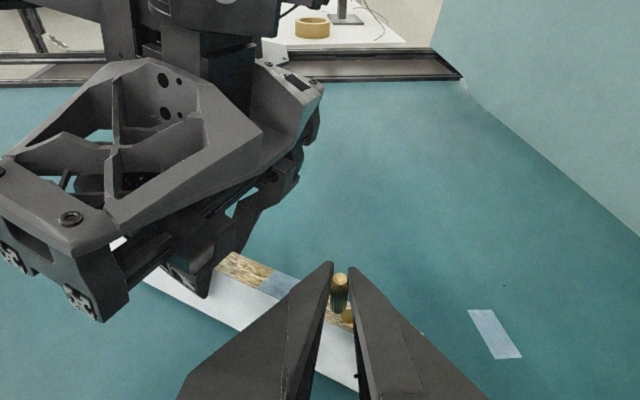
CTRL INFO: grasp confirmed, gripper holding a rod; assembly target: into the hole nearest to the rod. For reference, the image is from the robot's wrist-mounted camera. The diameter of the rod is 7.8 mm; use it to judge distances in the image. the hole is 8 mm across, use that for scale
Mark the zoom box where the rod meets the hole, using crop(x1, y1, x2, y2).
crop(280, 250, 390, 360)
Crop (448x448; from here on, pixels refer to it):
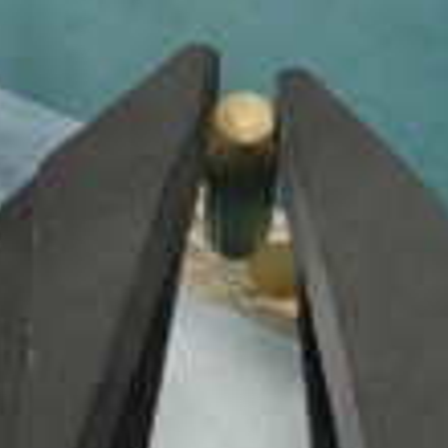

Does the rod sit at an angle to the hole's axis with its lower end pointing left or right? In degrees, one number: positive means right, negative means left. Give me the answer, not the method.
1

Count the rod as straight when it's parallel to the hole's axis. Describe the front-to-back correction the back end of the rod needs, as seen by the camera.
Leaning away from the camera

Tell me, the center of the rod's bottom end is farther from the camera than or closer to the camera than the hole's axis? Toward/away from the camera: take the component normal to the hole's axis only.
closer

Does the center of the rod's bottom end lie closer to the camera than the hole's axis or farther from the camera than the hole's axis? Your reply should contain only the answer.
closer
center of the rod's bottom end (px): [236, 238]
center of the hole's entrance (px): [280, 270]
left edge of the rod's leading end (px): [205, 233]
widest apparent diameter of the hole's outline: 69 px
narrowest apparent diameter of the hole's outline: 58 px
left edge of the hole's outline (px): [246, 265]
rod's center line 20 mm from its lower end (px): [243, 141]
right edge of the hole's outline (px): [314, 275]
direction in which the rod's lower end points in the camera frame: [0.00, 0.73, 0.69]
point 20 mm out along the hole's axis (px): [294, 165]
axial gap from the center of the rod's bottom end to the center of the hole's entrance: 8.7 mm
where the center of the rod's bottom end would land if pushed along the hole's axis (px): [232, 282]
